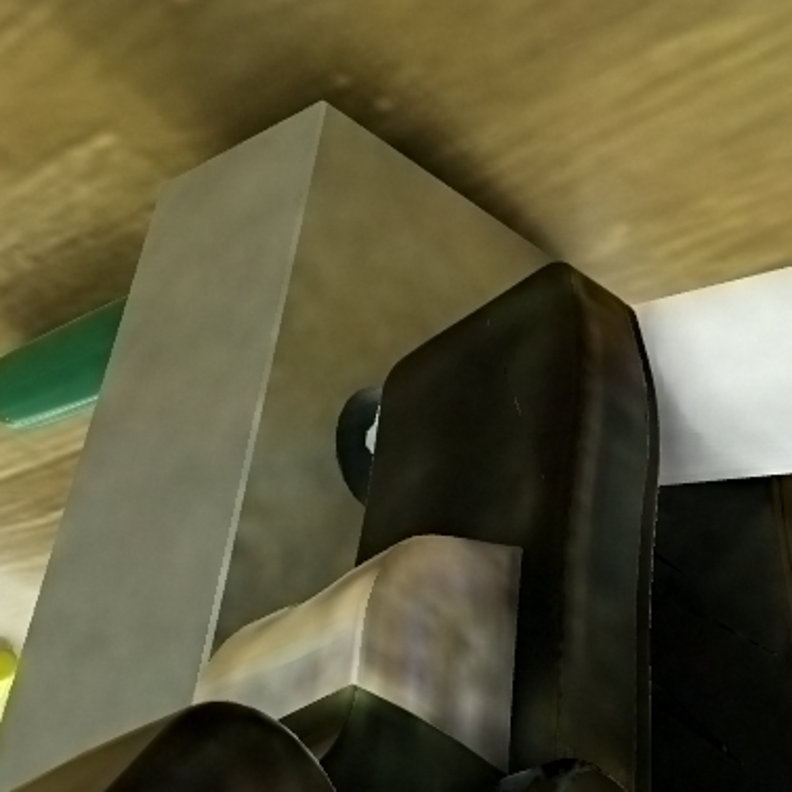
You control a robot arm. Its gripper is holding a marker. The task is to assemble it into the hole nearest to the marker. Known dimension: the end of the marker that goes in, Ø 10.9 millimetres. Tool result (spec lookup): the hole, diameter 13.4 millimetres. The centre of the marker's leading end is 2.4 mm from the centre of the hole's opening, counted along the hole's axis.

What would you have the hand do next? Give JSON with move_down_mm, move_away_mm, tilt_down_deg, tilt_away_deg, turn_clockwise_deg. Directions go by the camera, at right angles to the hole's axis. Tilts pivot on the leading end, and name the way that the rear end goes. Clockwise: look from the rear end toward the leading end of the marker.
{"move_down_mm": 1.1, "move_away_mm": 3.8, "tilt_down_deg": -4, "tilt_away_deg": 9, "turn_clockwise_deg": 0}
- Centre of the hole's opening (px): [383, 449]
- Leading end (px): [372, 440]
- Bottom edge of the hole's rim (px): [399, 514]
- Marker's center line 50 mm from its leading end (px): [775, 372]
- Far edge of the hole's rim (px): [425, 437]
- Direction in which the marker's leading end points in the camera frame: [-0.67, 0.28, 0.69]
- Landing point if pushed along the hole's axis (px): [355, 445]
